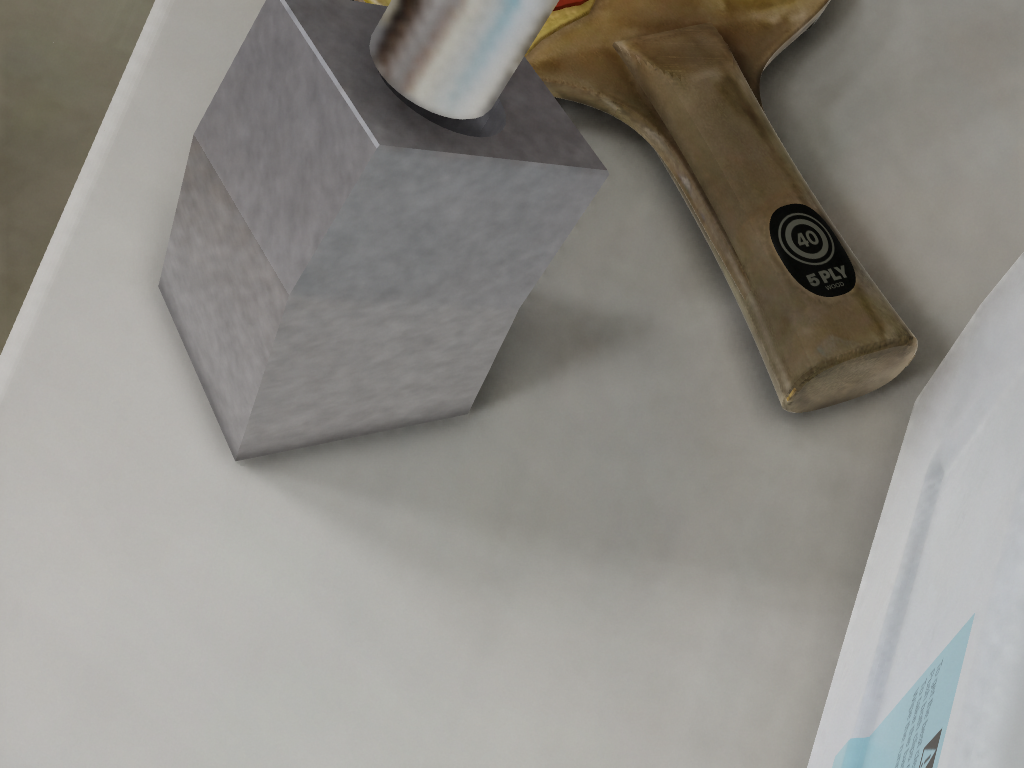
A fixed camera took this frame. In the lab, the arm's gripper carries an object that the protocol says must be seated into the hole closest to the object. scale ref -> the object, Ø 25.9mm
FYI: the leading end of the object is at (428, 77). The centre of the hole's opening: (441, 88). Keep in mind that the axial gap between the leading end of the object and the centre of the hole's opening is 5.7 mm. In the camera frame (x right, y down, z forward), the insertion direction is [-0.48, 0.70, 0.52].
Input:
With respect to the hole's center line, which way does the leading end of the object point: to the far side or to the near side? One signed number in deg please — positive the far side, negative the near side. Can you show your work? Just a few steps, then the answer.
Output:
If it were straight, the object would be seen about 64° from end-on
It's seen about 62° from end-on
Its rear end leans 64 - 62 = 2° to the near side, so its leading end points to the far side
=> 2

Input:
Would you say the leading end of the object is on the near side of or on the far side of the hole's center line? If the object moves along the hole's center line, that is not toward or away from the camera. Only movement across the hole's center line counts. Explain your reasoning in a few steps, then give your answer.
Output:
Leading end at (428, 77), hole at (441, 88)
Gap along the axis ≈ 5.7 mm
Pushed straight in, it lands at (414, 100)
Its miss has a component of 24.8 px to the near side
Scale that way ≈ 2.37 px/mm
Offset = 24.8 / 2.37 = 10.5 mm
=> Near side

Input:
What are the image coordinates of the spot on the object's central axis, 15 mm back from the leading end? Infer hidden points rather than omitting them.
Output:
(466, 14)

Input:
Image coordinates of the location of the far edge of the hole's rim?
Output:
(457, 60)

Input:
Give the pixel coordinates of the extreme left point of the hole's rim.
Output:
(377, 49)

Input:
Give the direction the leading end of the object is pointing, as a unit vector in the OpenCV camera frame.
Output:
[-0.48, 0.69, 0.55]

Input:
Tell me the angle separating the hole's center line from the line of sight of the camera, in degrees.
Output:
64 degrees

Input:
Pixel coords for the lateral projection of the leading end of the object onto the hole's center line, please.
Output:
(455, 65)

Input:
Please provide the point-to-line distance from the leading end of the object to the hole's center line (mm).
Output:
10.9 mm
